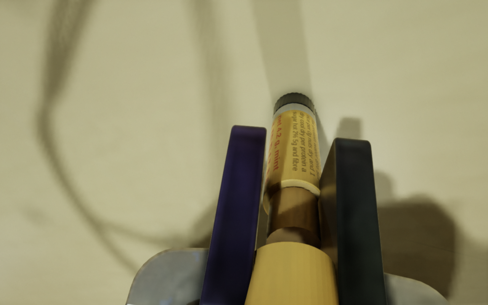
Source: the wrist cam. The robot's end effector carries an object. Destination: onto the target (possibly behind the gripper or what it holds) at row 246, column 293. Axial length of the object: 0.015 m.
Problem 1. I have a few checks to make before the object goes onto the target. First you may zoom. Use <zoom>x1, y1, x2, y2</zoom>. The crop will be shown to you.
<zoom>200, 80, 420, 300</zoom>
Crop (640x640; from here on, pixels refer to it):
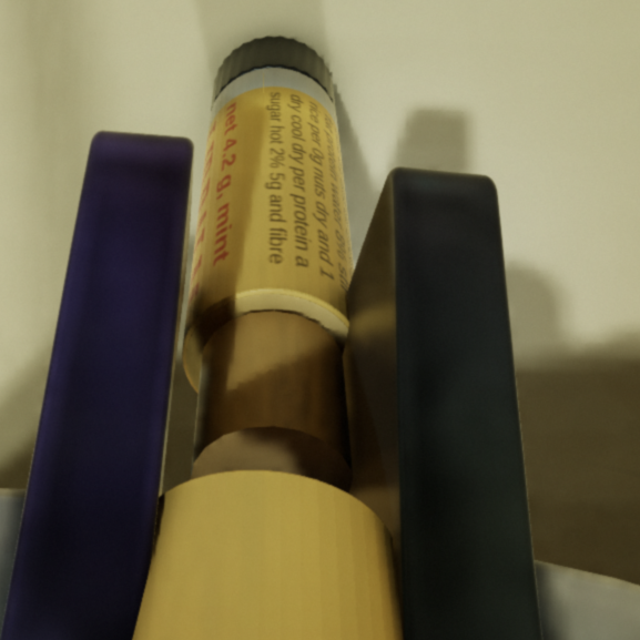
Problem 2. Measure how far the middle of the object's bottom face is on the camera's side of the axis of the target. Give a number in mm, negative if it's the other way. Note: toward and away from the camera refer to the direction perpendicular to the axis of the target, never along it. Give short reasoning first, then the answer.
Leading end at (262, 551), target at (271, 485)
Gap along the axis ≈ 11.0 mm
Pushed straight on, it lands at (264, 419)
Its miss has a component of 66.0 px closer to the camera
Scale that way ≈ 10.21 px/mm
Offset = 66.0 / 10.21 = 6.5 mm
Final answer: 6.5
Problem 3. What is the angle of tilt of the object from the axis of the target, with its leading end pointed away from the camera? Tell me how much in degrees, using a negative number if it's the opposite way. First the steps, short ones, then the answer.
If it were straight, the object would be seen about 51° from end-on
It's seen about 54° from end-on
Its rear end leans 54 - 51 = 3° farther from the camera, so its leading end points closer to the camera
Final answer: -3
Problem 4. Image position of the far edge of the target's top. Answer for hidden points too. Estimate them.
(270, 539)
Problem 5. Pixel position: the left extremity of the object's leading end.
(134, 543)
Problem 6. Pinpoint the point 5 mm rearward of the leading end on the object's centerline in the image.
(261, 629)
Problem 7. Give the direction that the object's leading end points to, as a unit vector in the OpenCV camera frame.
[0.13, -0.58, 0.80]
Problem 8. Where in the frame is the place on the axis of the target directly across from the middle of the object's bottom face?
(270, 620)
